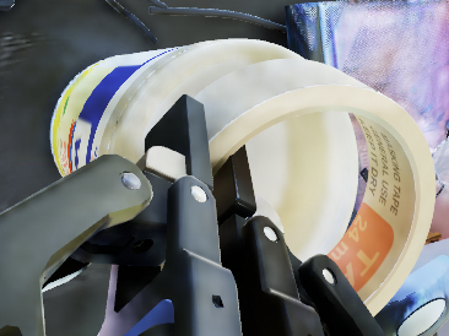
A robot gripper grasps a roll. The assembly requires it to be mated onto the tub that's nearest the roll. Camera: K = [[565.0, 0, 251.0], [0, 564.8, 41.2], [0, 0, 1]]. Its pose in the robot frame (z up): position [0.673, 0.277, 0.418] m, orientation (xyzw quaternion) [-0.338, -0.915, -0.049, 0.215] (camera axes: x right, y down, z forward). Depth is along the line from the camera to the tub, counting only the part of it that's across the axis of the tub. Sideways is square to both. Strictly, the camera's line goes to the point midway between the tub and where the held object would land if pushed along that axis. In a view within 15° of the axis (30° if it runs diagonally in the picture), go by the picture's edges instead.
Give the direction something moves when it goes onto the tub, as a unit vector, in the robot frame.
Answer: [0.00, 0.00, -1.00]
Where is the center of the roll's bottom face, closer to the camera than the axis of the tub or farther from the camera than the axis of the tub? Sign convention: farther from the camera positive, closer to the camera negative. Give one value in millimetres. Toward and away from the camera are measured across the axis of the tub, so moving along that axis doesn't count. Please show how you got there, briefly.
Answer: Leading end at (273, 188), tub at (248, 176)
Gap along the axis ≈ 20.7 mm
Pushed straight on, it lands at (248, 179)
Its miss has a component of 1.6 px farther from the camera
Scale that way ≈ 2.29 px/mm
Offset = 1.6 / 2.29 = 0.7 mm
Answer: 0.7
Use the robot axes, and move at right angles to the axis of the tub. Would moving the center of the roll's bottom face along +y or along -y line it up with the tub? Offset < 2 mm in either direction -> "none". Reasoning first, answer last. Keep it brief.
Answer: Move down in the image ≈ -1.1 mm, along [0.90, 0.44, 0.00]
Move farther from the camera ≈ -0.7 mm, along [-0.44, 0.90, 0.00]
y: -1.1 × 0.44 + -0.7 × 0.9 = -1.1 mm
Answer: none
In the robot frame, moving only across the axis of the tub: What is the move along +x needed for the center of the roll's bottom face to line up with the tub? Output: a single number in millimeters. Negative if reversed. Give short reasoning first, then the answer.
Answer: Move down in the image ≈ -1.1 mm, along [0.90, 0.44, 0.00]
Move farther from the camera ≈ -0.7 mm, along [-0.44, 0.90, 0.00]
x: -1.1 × 0.9 + -0.7 × -0.44 = -0.7 mm
Answer: -0.7
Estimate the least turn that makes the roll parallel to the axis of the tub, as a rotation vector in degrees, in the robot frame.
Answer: [10, -13, 0]
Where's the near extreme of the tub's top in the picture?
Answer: (123, 127)
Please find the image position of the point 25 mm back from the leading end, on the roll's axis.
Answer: (304, 225)
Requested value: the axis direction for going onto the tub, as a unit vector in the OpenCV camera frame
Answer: [-0.43, 0.06, 0.90]
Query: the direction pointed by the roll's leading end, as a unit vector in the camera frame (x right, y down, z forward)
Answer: [-0.36, -0.23, 0.91]
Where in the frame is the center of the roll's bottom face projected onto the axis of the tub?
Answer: (272, 185)
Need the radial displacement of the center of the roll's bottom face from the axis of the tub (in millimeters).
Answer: 1.3 mm
